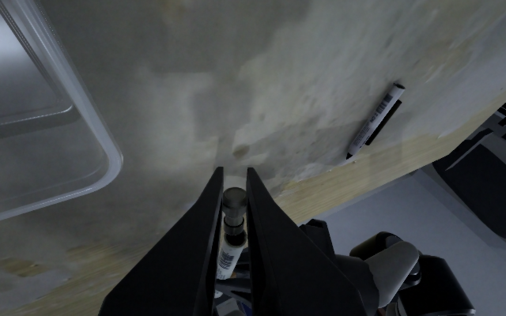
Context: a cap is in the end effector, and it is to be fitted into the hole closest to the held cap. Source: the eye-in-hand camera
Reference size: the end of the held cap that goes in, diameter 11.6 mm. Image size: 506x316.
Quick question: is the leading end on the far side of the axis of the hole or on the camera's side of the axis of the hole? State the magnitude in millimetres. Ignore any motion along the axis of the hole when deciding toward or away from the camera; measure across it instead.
3 mm to the camera's side

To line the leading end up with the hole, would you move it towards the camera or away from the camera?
Away

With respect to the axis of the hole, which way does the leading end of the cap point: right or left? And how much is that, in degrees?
11 deg right

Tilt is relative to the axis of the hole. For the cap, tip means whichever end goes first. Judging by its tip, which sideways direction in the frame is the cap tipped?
Right

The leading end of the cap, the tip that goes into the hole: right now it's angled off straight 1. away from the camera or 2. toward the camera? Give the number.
2

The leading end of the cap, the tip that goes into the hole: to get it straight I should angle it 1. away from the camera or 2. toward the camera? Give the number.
1
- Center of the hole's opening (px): [235, 236]
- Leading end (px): [233, 227]
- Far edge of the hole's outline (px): [238, 227]
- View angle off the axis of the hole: 27 deg
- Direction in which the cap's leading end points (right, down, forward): [-0.08, 0.86, 0.51]
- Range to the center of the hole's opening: 15.2 cm
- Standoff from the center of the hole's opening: 14 mm
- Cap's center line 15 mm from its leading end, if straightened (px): [237, 214]
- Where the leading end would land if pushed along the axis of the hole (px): [229, 238]
